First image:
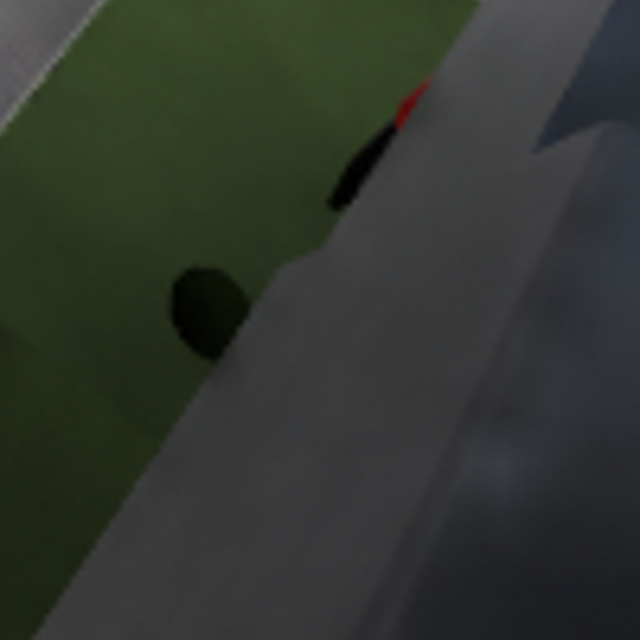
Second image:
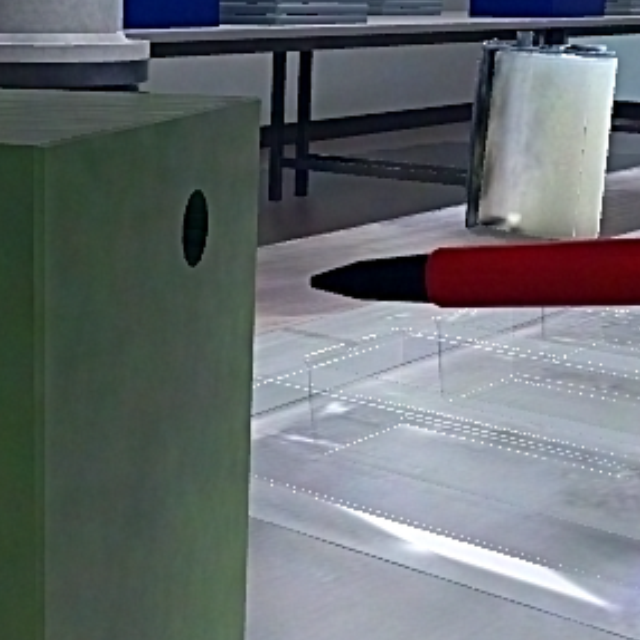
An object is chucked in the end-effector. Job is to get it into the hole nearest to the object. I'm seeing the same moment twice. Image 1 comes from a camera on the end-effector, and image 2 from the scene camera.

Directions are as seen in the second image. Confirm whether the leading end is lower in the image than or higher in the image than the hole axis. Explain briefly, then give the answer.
Leading end at (311, 282), hole at (195, 228)
Gap along the axis ≈ 13.1 mm
Pushed straight in, it lands at (189, 271)
Its miss has a component of 43.5 px down in the image
Scale that way ≈ 9.49 px/mm
Offset = 43.5 / 9.49 = 4.6 mm
So: Lower
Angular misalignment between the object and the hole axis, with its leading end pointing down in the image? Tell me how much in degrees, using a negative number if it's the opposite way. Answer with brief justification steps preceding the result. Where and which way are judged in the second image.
Leading end at (311, 282)
20 mm back along its center line: (516, 275)
If it were straight, that would be at (517, 299)
The difference has a component of 23.7 px up in the image
At about 10.48 px/mm, that's 23.7 / 10.48 = 2.3 mm
Its back end leans asin(2.3 / 20) = 7° that way, so its leading end points down in the image
So: 7
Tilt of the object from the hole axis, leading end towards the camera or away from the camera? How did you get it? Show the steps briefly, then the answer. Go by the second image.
If it were straight, the object would be seen about 76° from end-on
It's seen about 73° from end-on
Its back end leans 76 - 73 = 3° towards the camera, so its leading end points away from the camera
So: Away
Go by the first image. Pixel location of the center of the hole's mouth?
(212, 312)
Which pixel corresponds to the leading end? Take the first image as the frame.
(333, 203)
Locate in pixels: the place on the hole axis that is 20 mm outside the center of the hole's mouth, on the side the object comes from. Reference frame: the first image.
(353, 179)
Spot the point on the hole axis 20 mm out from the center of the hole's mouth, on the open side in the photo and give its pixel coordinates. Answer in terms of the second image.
(385, 242)
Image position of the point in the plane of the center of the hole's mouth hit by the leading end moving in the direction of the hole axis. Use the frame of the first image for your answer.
(246, 286)
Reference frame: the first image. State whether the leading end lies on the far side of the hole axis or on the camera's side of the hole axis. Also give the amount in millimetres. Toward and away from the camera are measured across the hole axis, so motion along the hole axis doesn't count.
4.7 mm to the far side
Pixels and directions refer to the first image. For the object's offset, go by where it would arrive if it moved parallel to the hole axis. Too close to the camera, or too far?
Too far.
